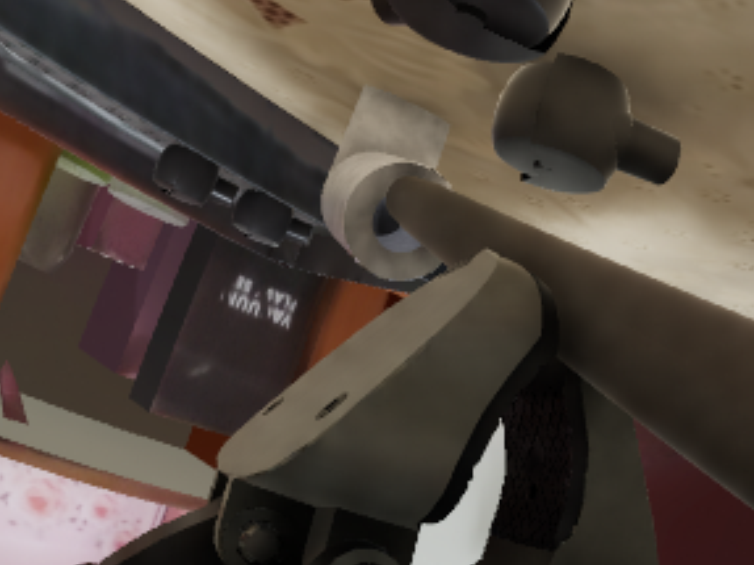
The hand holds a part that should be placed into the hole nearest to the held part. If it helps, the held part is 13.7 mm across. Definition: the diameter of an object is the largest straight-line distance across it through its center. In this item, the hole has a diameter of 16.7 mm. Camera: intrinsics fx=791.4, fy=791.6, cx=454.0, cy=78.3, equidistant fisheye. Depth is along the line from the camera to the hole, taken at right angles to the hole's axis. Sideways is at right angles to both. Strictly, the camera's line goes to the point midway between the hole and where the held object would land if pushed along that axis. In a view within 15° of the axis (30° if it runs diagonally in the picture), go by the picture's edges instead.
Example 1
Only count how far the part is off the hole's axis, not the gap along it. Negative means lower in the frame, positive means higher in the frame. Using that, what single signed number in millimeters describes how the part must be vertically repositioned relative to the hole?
-6 mm

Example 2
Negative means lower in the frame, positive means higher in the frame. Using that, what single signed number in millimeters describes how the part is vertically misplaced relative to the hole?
+6 mm

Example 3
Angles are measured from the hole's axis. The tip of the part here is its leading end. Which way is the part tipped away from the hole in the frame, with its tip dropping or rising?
rising

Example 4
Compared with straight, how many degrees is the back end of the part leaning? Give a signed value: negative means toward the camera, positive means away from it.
-3°
